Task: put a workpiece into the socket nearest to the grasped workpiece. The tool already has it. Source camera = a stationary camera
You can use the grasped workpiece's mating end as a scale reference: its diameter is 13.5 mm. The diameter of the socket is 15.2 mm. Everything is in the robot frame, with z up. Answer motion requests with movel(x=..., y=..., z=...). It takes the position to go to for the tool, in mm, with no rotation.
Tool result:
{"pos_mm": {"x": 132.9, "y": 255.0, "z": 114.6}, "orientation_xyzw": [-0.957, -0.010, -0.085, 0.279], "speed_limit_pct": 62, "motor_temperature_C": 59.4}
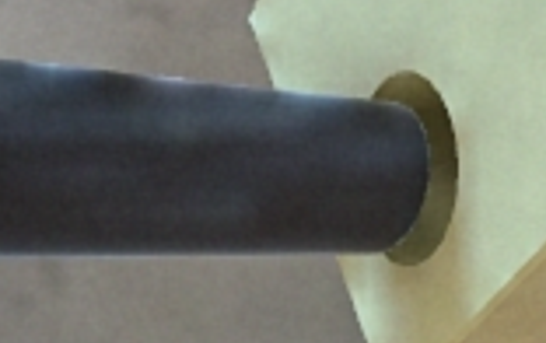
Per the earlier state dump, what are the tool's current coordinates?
{"x": 132.9, "y": 255.0, "z": 114.6}
